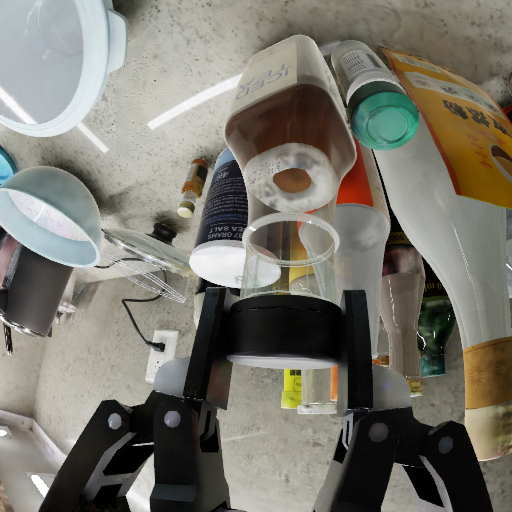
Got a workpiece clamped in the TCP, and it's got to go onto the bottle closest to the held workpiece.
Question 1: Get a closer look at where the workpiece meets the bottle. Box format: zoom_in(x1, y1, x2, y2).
zoom_in(180, 200, 370, 390)
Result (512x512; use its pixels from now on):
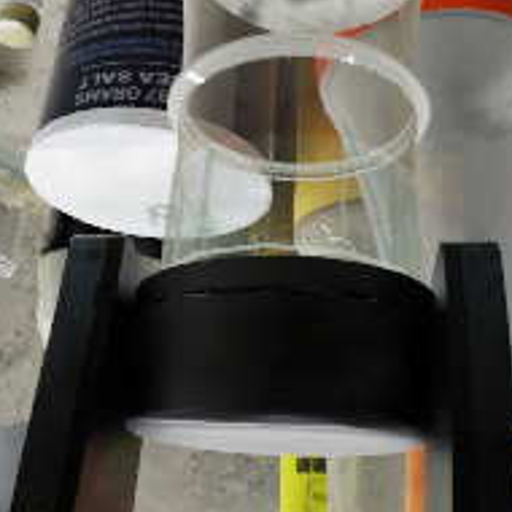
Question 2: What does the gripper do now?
It's lined up and straight, so push it straight on.
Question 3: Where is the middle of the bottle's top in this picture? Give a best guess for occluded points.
(288, 292)
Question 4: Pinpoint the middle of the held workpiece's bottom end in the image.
(286, 305)
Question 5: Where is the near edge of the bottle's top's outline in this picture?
(291, 243)
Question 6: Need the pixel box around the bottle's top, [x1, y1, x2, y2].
[160, 243, 419, 327]
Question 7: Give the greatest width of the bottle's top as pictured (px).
260 px
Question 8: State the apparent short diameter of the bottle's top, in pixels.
82 px
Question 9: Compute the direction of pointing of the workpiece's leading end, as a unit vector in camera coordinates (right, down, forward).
[0.09, -0.87, 0.49]
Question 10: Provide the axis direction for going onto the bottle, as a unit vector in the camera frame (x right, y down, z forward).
[0.10, -0.87, 0.49]
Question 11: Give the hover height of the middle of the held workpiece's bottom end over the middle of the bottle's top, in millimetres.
1.8 mm
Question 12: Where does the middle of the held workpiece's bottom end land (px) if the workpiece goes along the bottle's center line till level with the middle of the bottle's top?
(287, 292)
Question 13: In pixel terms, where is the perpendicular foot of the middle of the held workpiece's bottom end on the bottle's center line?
(287, 305)
